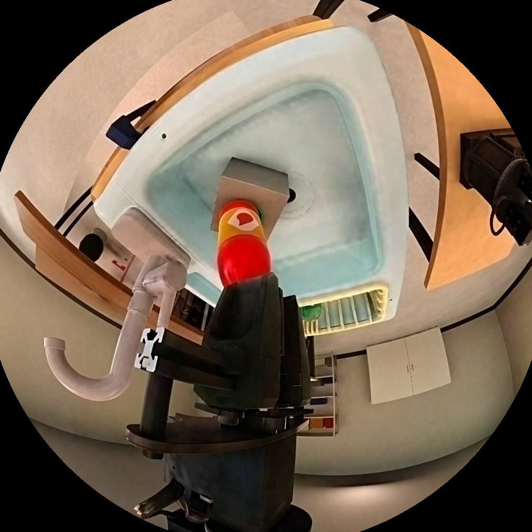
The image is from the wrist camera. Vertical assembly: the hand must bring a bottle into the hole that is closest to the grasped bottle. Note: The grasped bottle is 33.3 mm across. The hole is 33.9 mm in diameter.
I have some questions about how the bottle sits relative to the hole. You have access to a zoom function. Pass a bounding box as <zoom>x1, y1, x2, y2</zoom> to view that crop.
<zoom>170, 170, 340, 340</zoom>
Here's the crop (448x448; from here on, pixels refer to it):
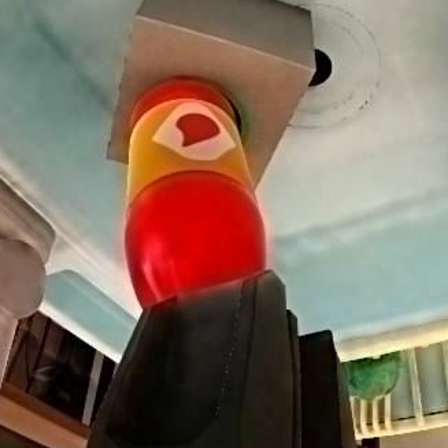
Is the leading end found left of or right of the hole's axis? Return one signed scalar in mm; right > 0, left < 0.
-2.1
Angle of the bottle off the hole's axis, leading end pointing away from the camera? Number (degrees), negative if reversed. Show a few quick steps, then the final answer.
Leading end at (182, 125)
50 mm back along its center line: (193, 229)
If it were straight, that would be at (153, 248)
The difference has a component of 22.6 px closer to the camera
At about 2.56 px/mm, that's 22.6 / 2.56 = 8.8 mm
Its tail end leans asin(8.8 / 50) = 10° that way, so its leading end points farther from the camera
So: +10
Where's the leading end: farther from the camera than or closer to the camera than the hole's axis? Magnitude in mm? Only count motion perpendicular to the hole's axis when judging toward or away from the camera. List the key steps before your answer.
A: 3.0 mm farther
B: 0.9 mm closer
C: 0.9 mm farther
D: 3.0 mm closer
Leading end at (182, 125), hole at (189, 125)
Gap along the axis ≈ 4.8 mm
Pushed straight in, it lands at (185, 116)
Its miss has a component of 7.1 px closer to the camera
Scale that way ≈ 2.4 px/mm
Offset = 7.1 / 2.4 = 3.0 mm
So: D
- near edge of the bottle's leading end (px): (192, 78)
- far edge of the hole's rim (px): (180, 161)
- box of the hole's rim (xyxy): [139, 81, 241, 163]
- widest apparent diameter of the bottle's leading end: 104 px
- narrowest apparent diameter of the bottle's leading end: 89 px
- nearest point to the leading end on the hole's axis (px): (187, 134)
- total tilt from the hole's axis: 14°
